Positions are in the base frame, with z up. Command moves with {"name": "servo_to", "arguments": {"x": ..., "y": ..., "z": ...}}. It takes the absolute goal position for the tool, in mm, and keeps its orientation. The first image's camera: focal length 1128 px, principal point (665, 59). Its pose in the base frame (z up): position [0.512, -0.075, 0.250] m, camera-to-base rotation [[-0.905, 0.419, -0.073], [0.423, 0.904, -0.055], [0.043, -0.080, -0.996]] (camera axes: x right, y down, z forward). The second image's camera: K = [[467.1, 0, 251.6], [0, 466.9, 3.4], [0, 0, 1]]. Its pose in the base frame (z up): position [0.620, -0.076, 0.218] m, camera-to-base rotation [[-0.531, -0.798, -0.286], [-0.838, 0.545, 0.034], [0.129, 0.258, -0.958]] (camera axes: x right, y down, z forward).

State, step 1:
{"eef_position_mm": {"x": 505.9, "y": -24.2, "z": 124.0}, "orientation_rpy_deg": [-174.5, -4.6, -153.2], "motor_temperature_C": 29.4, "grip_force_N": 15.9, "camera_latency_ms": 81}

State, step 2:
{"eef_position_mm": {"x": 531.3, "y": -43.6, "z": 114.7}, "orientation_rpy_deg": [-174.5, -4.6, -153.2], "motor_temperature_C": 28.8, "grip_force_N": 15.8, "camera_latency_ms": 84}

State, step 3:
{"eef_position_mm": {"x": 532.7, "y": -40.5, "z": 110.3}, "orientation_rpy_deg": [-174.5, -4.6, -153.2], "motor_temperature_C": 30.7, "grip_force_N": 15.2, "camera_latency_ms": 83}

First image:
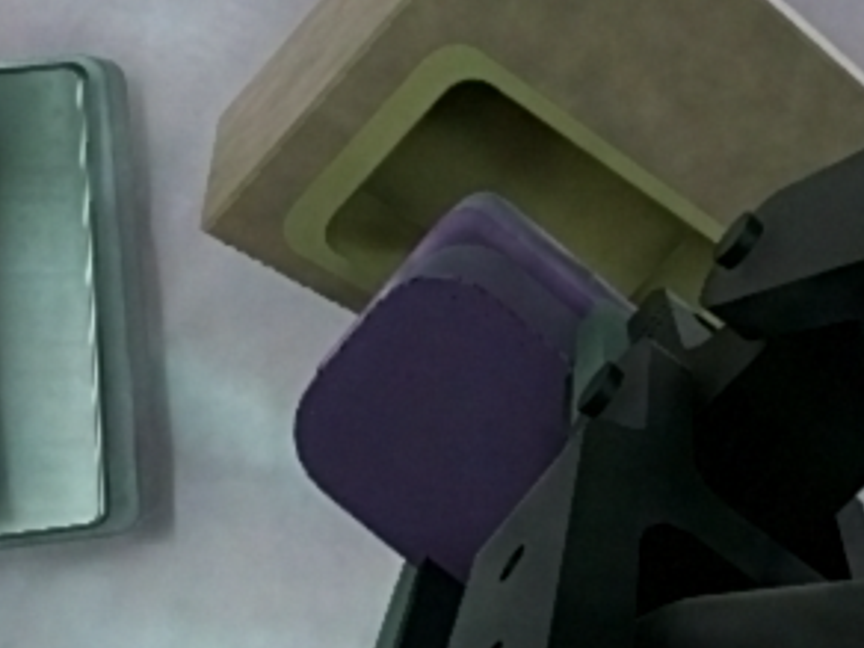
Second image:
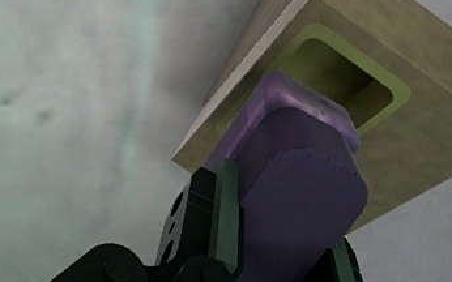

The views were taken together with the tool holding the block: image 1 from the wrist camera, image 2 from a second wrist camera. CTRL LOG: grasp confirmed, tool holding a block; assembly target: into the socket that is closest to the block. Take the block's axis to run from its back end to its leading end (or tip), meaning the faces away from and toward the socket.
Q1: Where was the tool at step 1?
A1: {"x": 505.9, "y": -24.2, "z": 124.0}
